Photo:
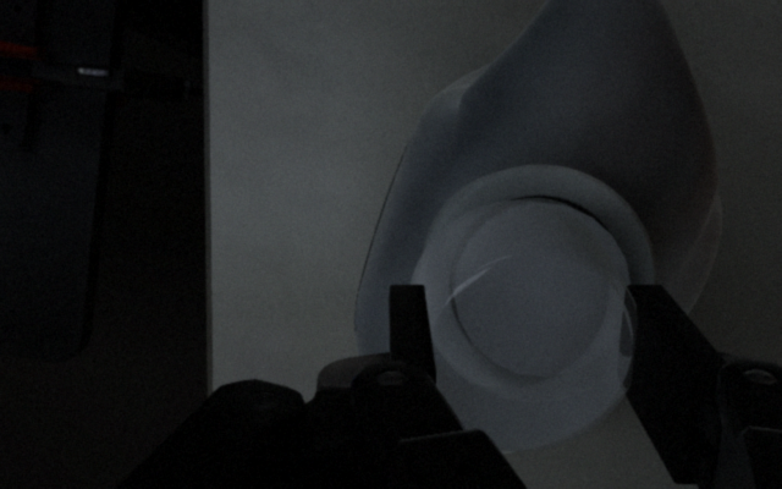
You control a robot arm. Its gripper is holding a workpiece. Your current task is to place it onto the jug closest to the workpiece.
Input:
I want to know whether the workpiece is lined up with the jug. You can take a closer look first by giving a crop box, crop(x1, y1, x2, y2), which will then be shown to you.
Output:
crop(260, 29, 720, 489)
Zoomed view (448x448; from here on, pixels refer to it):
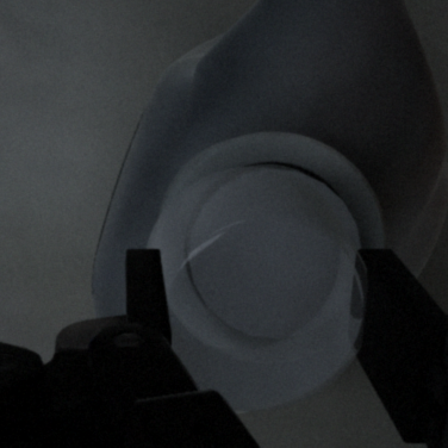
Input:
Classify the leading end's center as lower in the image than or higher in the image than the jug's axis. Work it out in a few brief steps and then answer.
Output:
Leading end at (244, 263), jug at (274, 254)
Gap along the axis ≈ 7.9 mm
Pushed straight on, it lands at (242, 259)
Its miss has a component of 4.9 px toward the bottom of the picture
Scale that way ≈ 4.24 px/mm
Offset = 4.9 / 4.24 = 1.2 mm
=> lower
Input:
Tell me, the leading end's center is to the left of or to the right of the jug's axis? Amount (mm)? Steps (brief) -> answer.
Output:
Leading end at (244, 263), jug at (274, 254)
Gap along the axis ≈ 7.9 mm
Pushed straight on, it lands at (242, 259)
Its miss has a component of 32.0 px to the left
Scale that way ≈ 4.31 px/mm
Offset = 32.0 / 4.31 = 7.4 mm
=> left, 7.4 mm
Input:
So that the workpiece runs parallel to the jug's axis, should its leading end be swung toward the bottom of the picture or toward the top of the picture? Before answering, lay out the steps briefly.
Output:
Leading end at (244, 263)
20 mm back along its center line: (258, 303)
If it were straight, that would be at (248, 276)
The difference has a component of 27.3 px toward the bottom of the picture
At about 4.9 px/mm, that's 27.3 / 4.9 = 5.6 mm
Its back end leans asin(5.6 / 20) = 16° that way, so its leading end points toward the top of the picture
=> down
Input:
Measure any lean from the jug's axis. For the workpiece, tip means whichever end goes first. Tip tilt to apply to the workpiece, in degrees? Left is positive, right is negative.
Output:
-6°
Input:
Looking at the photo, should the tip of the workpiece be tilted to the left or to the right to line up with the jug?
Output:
To the right.
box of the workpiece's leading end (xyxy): [144, 166, 344, 352]
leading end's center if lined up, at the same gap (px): (277, 258)
